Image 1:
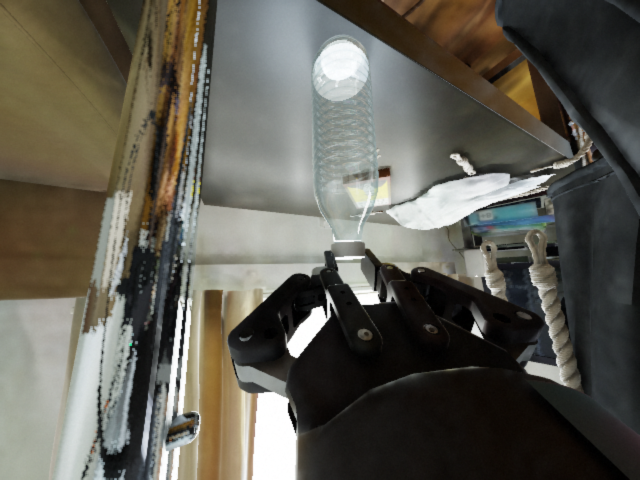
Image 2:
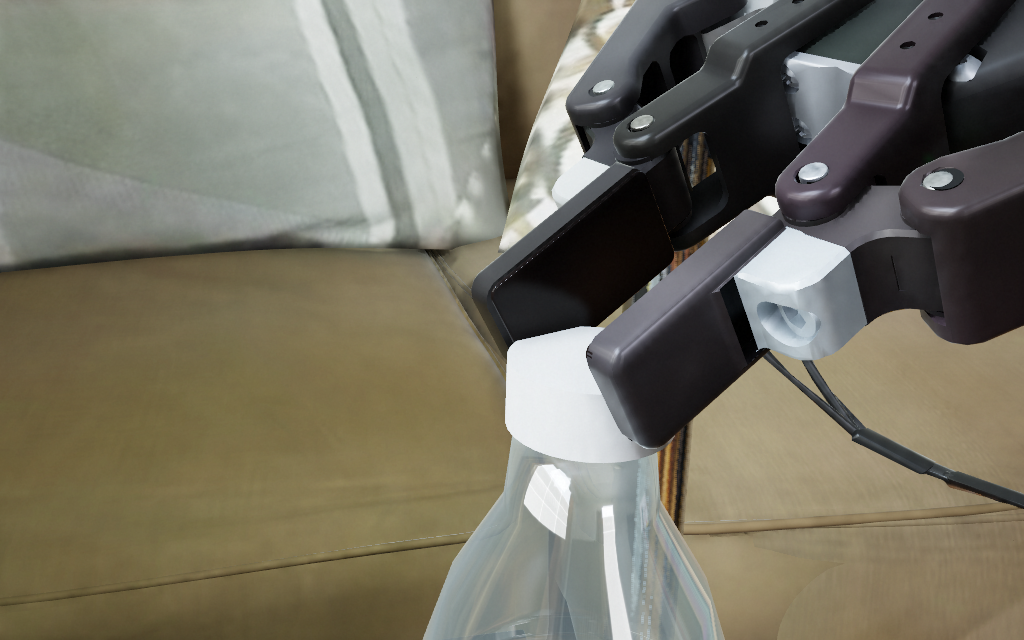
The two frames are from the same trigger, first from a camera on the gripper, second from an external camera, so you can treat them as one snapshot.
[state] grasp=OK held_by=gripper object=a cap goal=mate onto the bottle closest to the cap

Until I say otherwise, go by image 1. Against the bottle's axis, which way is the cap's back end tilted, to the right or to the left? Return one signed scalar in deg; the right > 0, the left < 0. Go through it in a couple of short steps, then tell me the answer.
Leading end at [347, 244]
10 mm back along its center line: [348, 255]
If it were straight, that would be at [348, 255]
The difference has a component of 0.1 px to the right
At about 1.16 px/mm, that's 0.1 / 1.16 = 0.1 mm
Its back end leans asin(0.1 / 10) = 1° that way, so its leading end points to the left
Answer: 1

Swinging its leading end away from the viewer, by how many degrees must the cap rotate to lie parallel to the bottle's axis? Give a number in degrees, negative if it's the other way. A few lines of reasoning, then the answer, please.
If it were straight, the cap would be seen about 82° from end-on
It's seen about 81° from end-on
Its back end leans 82 - 81 = 1° toward the viewer, so its leading end points away from the viewer
Answer: -1

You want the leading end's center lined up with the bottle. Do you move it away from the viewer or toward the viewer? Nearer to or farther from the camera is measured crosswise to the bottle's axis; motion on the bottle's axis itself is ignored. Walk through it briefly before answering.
Image 1: leading end at [347, 244], bottle at [347, 241]
Image 2: leading end at [590, 421], bottle at [584, 440]
Let g be the gap along the axis, d the offset away from image 1's camera, and s the offset to the right in image 1
s ≈ -0.3 mm
In image 1 it looks 2.5 mm out along the axis: 0.99 g + 0.15 d = 2.5
In image 2 it looks 0.9 mm across the axis (right is positive): -0.65 d + 0.76 s = 0.9
Solving: g = 2.8 mm, d = -1.7 mm
Answer: away

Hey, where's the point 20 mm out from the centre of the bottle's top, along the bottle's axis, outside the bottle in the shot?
[348, 264]

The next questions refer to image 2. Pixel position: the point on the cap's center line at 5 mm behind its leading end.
[591, 395]

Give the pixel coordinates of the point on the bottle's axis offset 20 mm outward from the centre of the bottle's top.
[589, 332]

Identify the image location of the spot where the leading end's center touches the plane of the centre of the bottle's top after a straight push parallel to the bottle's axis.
[589, 436]

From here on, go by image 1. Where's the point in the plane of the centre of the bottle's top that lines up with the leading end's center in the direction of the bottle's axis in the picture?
[347, 241]
